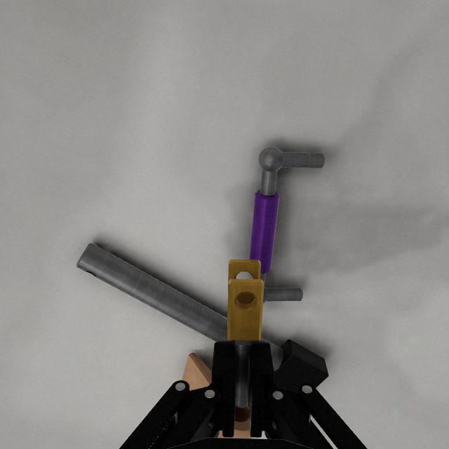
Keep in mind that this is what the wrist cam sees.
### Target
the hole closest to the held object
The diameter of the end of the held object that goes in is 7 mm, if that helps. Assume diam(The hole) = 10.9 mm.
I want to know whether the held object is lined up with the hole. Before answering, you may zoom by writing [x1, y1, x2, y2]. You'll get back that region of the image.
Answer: [160, 289, 320, 449]
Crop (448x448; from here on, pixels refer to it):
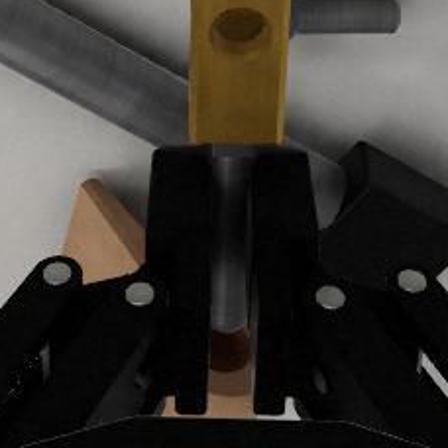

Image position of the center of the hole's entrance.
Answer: (219, 342)

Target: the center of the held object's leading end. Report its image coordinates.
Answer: (225, 325)

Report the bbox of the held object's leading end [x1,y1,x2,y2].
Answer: [205, 310, 244, 340]

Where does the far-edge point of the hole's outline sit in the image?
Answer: (228, 318)

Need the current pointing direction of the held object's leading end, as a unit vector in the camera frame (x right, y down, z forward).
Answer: [-0.01, 0.92, 0.38]

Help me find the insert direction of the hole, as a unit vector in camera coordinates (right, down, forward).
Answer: [-0.24, 0.87, 0.44]

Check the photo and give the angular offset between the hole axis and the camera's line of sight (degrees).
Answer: 43 degrees

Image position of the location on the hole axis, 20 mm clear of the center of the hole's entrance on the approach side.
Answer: (252, 253)

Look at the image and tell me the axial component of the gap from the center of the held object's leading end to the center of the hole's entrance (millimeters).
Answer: 14.9 mm

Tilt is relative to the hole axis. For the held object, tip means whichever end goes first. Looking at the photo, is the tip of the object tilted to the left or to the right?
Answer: To the right.

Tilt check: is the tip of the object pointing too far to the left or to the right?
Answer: right

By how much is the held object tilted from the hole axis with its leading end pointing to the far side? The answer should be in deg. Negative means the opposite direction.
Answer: 0

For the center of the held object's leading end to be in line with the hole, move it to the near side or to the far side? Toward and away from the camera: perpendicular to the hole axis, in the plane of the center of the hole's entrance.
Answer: far side

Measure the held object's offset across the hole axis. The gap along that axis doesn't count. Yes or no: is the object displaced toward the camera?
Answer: Yes
